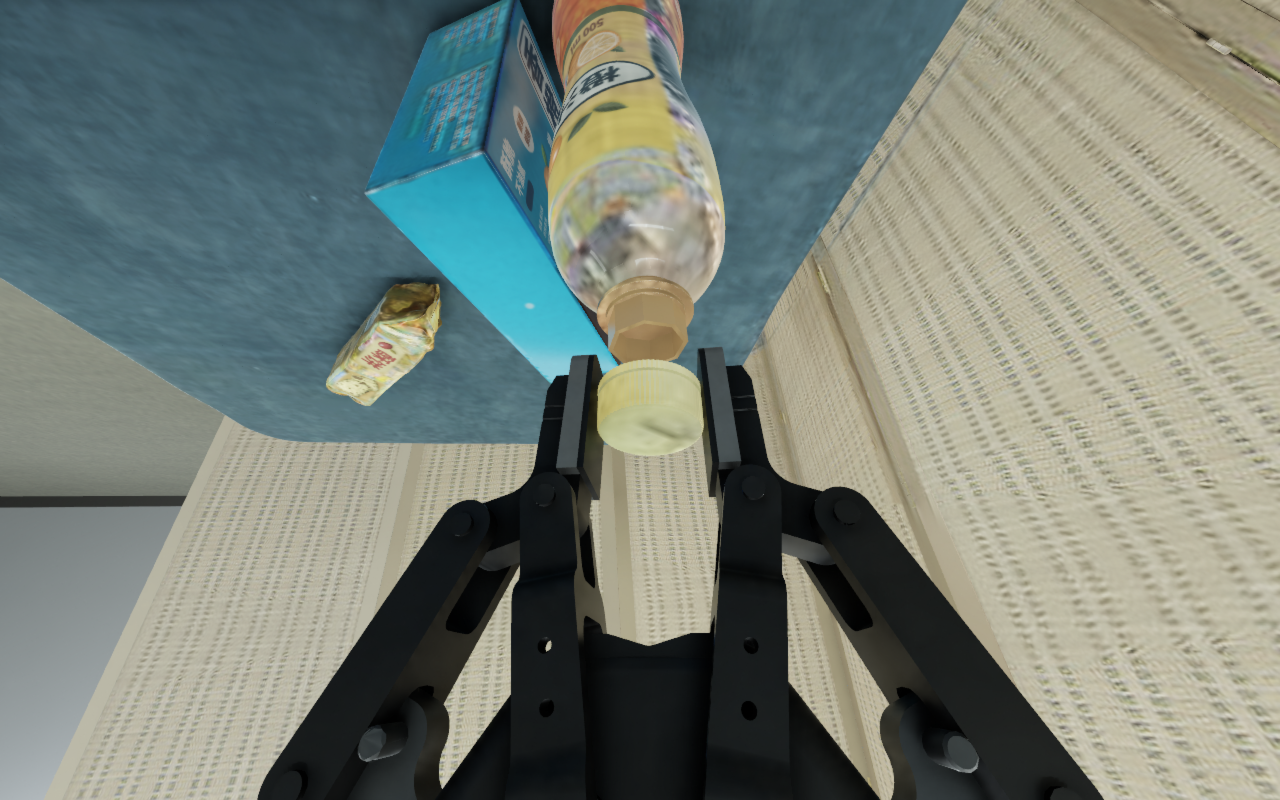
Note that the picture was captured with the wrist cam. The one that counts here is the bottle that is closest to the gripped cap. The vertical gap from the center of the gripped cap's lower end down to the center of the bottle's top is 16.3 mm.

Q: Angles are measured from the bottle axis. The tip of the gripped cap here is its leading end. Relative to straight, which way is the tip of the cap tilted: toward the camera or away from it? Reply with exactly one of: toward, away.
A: away
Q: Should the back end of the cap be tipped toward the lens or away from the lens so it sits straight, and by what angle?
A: Away from the lens, 6°
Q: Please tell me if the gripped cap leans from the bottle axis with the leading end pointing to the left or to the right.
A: right
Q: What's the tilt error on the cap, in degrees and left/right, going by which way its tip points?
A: 3° right
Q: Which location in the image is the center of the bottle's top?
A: (648, 345)
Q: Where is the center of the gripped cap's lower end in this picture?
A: (649, 391)
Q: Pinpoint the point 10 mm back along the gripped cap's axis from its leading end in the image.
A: (649, 420)
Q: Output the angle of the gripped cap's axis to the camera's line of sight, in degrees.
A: 55
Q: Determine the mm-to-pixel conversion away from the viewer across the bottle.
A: 1.9
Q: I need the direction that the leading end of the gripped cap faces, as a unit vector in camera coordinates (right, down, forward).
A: [0.01, -0.83, 0.56]
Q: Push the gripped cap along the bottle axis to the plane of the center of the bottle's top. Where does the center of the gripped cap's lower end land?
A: (646, 346)
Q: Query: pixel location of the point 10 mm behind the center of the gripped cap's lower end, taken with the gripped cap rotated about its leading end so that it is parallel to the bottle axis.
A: (651, 422)
